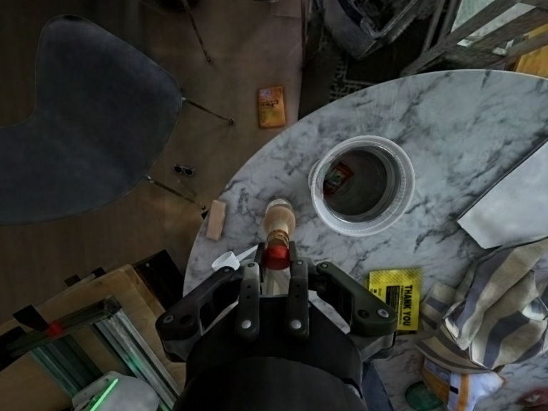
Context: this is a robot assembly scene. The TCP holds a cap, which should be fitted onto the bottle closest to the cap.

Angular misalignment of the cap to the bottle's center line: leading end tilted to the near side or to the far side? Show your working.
If it were straight, the cap would be seen about 27° from end-on
It's seen about 58° from end-on
Its rear end leans 58 - 27 = 31° to the far side, so its leading end points to the near side
Answer: near side
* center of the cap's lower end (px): (276, 252)
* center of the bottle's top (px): (276, 247)
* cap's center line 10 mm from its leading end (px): (276, 261)
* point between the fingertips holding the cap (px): (277, 250)
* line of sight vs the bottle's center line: 26°
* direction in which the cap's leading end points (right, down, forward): [0.03, -0.69, 0.72]
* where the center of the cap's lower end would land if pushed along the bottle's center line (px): (277, 246)
